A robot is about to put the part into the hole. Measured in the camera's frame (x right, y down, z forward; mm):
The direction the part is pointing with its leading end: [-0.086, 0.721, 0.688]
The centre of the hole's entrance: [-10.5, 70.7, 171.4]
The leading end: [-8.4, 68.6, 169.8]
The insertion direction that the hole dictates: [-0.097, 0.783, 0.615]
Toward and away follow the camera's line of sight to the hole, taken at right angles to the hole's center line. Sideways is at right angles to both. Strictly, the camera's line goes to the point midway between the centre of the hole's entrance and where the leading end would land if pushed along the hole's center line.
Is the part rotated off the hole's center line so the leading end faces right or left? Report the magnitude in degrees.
0°
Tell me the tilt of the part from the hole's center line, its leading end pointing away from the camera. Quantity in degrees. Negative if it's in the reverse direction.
+6
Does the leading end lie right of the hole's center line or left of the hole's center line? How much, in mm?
right, 2 mm
